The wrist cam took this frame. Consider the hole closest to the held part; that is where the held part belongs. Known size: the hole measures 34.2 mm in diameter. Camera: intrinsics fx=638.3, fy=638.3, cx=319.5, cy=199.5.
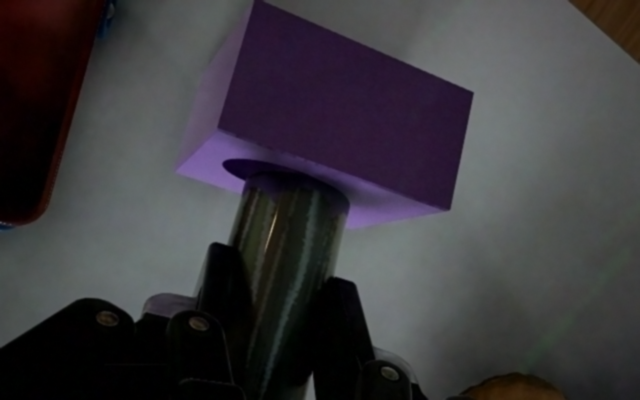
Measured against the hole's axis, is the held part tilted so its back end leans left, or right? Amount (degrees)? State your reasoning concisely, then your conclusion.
Leading end at (298, 193)
50 mm back along its center line: (255, 357)
If it were straight, that would be at (255, 358)
The difference has a component of 1.0 px left
At about 3.57 px/mm, that's 1.0 / 3.57 = 0.3 mm
Its back end leans asin(0.3 / 50) = 0° that way
=> 0°
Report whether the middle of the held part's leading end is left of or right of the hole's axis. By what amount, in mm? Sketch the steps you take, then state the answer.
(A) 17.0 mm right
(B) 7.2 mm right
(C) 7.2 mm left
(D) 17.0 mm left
Leading end at (298, 193), hole at (277, 179)
Gap along the axis ≈ 2.7 mm
Pushed straight in, it lands at (300, 184)
Its miss has a component of 23.9 px right
Scale that way ≈ 3.3 px/mm
Offset = 23.9 / 3.3 = 7.2 mm
=> B
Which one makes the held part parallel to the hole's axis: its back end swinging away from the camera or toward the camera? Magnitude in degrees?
away, 7°
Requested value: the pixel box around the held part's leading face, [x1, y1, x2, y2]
[246, 169, 350, 214]
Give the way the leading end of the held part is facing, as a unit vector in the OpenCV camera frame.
[0.23, -0.91, 0.34]
